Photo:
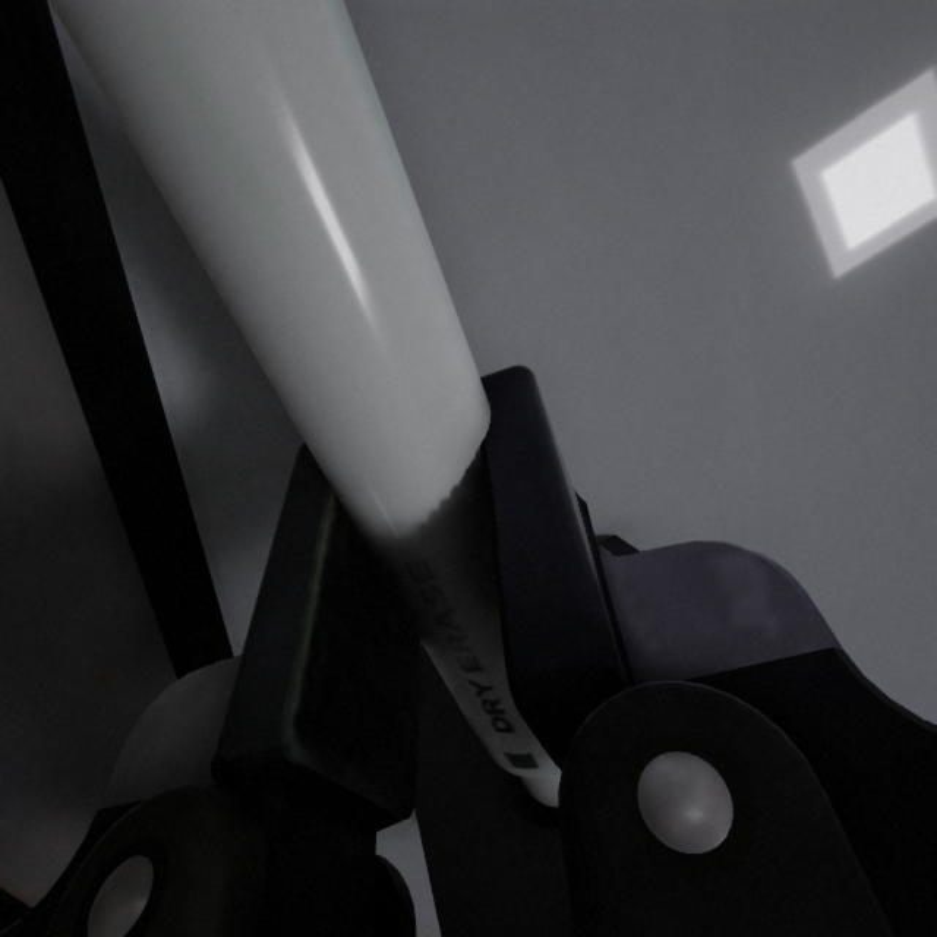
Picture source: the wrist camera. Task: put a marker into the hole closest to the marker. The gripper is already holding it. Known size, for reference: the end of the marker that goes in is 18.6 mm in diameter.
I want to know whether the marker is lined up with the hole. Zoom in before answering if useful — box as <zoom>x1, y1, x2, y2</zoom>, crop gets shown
<zoom>260, 397, 800, 937</zoom>
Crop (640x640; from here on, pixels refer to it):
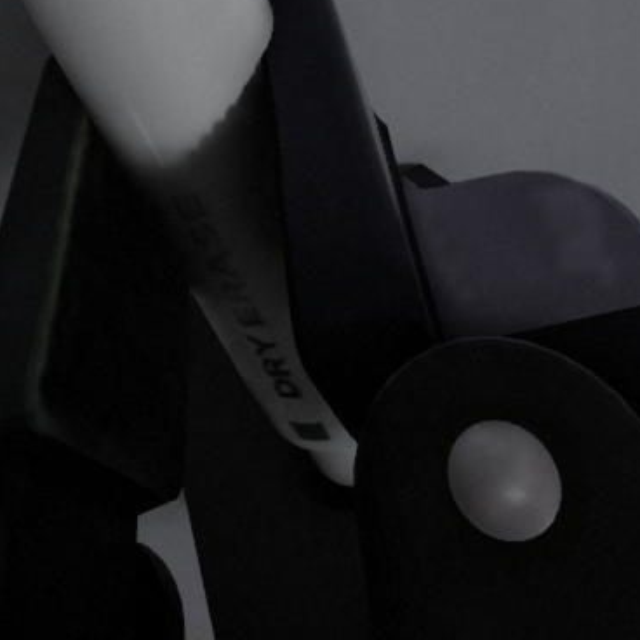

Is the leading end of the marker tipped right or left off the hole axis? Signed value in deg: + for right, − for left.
-1

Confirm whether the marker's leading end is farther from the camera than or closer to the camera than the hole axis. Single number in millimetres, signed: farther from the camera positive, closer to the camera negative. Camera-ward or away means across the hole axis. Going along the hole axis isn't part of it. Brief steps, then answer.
Leading end at (356, 438), hole at (356, 435)
Gap along the axis ≈ 1.3 mm
Pushed straight in, it lands at (359, 444)
Its miss has a component of 9.7 px closer to the camera
Scale that way ≈ 6.46 px/mm
Offset = 9.7 / 6.46 = 1.5 mm
Answer: -1.5

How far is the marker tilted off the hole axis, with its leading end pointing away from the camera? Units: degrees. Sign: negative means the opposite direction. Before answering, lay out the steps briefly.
If it were straight, the marker would be seen about 39° from end-on
It's seen about 30° from end-on
Its rear end leans 39 - 30 = 9° closer to the camera, so its leading end points farther from the camera
Answer: 9

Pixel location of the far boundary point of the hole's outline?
(329, 382)

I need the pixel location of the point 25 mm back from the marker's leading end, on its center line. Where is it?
(304, 326)

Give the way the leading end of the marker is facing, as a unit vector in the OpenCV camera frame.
[0.34, 0.81, 0.47]

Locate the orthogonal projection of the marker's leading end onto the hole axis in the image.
(353, 429)
